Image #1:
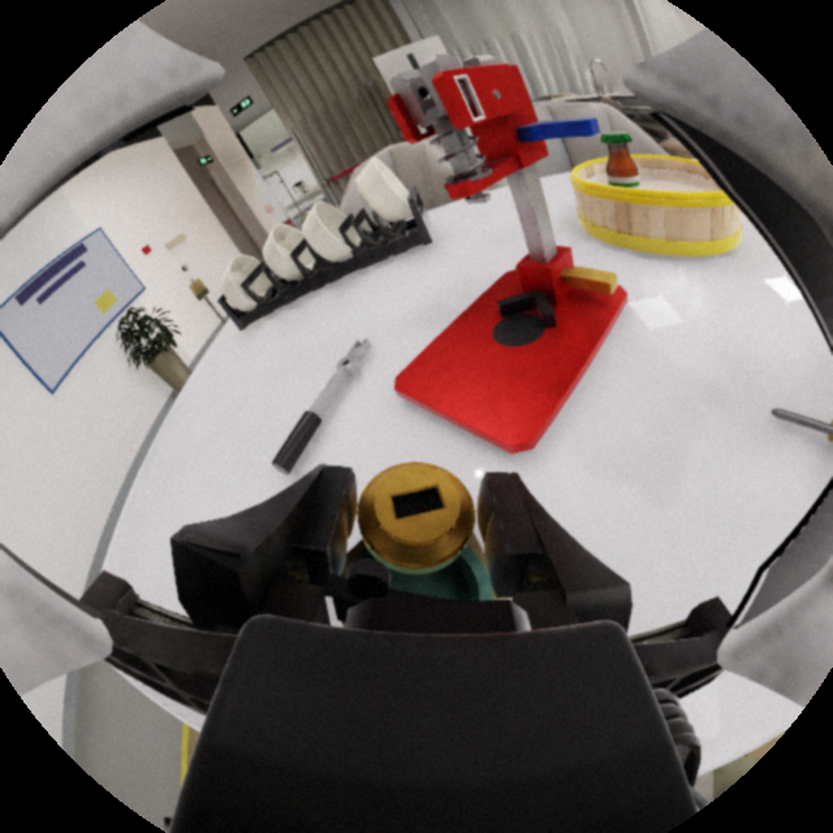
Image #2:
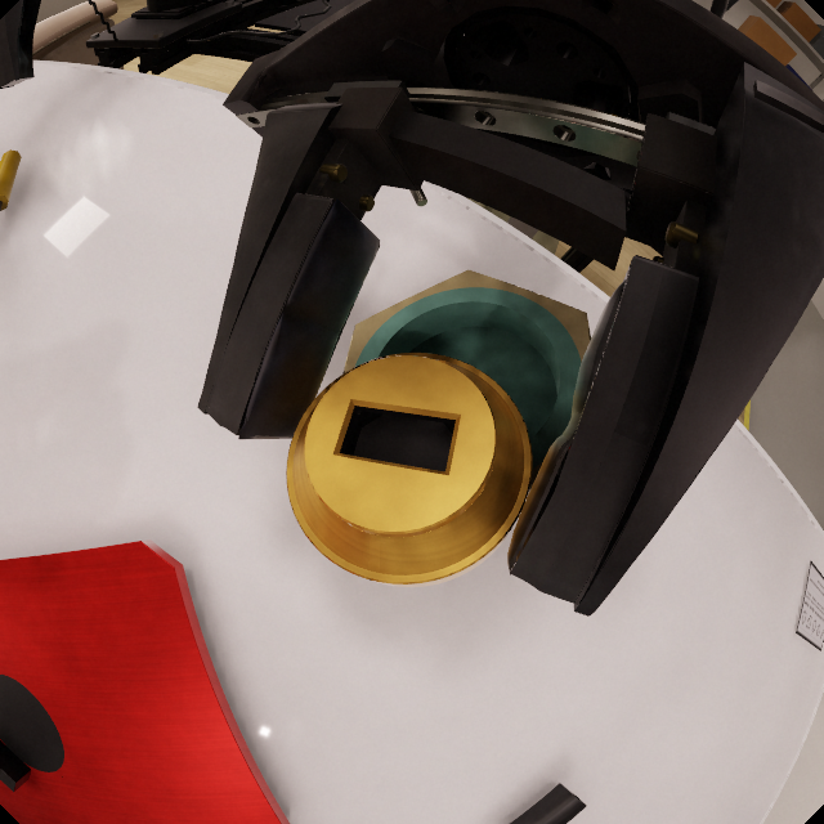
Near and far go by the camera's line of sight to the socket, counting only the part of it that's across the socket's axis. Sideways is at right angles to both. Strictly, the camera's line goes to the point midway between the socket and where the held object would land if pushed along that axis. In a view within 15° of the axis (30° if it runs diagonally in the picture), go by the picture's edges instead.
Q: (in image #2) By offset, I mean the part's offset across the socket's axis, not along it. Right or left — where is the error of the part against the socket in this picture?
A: Left
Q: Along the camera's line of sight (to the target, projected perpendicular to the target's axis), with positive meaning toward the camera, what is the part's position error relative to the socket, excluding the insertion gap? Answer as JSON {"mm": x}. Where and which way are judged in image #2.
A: {"mm": 20.1}
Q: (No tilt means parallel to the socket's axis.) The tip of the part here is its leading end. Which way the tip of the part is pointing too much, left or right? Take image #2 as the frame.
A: It points too much to the left.
